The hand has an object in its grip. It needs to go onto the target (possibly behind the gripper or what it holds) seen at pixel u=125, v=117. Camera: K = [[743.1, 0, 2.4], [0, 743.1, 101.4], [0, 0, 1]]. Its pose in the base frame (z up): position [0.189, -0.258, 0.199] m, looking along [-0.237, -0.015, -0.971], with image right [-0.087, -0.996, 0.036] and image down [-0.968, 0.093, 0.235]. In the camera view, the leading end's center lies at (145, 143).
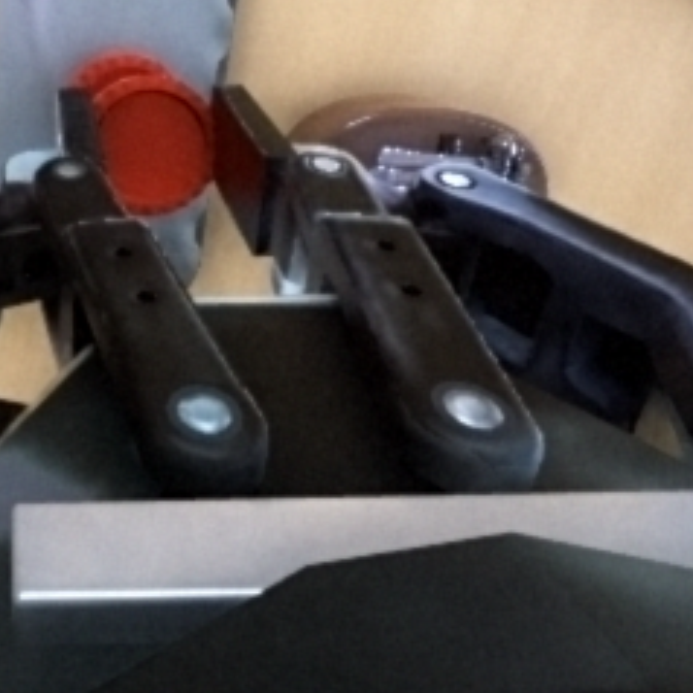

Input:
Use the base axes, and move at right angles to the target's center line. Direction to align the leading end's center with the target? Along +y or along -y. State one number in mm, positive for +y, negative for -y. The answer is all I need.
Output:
1.0
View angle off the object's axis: 13°
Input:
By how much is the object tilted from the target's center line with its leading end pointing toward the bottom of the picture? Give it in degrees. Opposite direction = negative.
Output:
8
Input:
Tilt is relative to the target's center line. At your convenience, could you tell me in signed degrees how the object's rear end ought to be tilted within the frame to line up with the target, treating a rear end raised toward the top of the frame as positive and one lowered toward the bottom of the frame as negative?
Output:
-8°
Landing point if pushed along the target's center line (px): (129, 122)
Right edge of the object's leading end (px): (214, 142)
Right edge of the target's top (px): (187, 117)
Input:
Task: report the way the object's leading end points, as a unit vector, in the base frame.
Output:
[-0.15, -0.04, -0.99]
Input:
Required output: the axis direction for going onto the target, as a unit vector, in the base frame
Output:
[0.00, 0.00, -1.00]
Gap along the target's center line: 18.2 mm
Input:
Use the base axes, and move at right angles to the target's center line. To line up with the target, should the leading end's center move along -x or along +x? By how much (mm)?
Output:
1.4 mm +x
